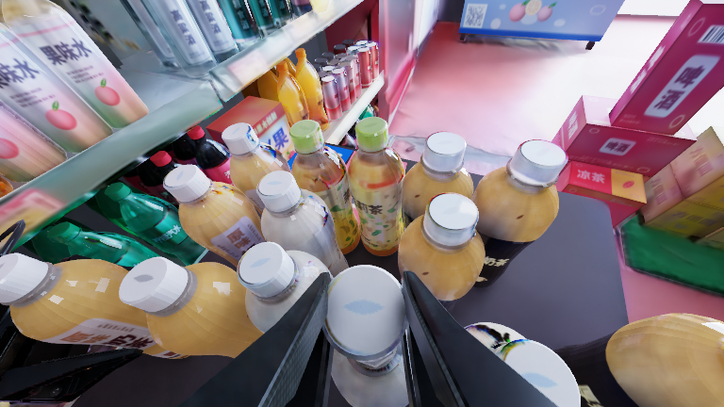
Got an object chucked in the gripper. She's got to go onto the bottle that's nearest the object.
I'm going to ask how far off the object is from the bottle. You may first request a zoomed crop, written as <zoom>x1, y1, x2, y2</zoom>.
<zoom>290, 240, 440, 390</zoom>
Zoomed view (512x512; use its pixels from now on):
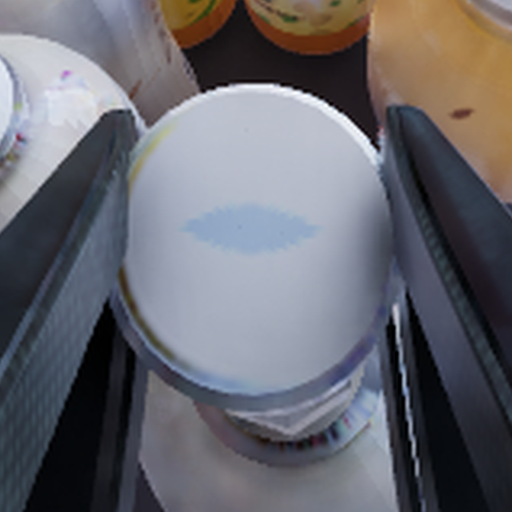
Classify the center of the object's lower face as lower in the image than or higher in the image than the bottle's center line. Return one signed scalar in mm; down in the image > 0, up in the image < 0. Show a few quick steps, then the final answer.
Bottom at (260, 259), bottle at (278, 321)
Gap along the axis ≈ 30.5 mm
Pushed straight on, it lands at (273, 310)
Its miss has a component of 11.1 px up in the image
Scale that way ≈ 7.65 px/mm
Offset = 11.1 / 7.65 = 1.5 mm
Answer: -1.5
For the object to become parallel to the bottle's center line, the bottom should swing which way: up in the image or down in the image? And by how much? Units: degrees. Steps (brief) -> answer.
Bottom at (260, 259)
10 mm back along its center line: (255, 243)
If it were straight, that would be at (254, 236)
The difference has a component of 7.2 px down in the image
At about 9.83 px/mm, that's 7.2 / 9.83 = 0.7 mm
Its upper end leans asin(0.7 / 10) = 4° that way, so its bottom points up in the image
Answer: down, 4 degrees
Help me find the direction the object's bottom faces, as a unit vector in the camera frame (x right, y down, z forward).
[0.07, 0.55, 0.83]
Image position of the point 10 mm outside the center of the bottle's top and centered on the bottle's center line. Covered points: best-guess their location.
(274, 307)
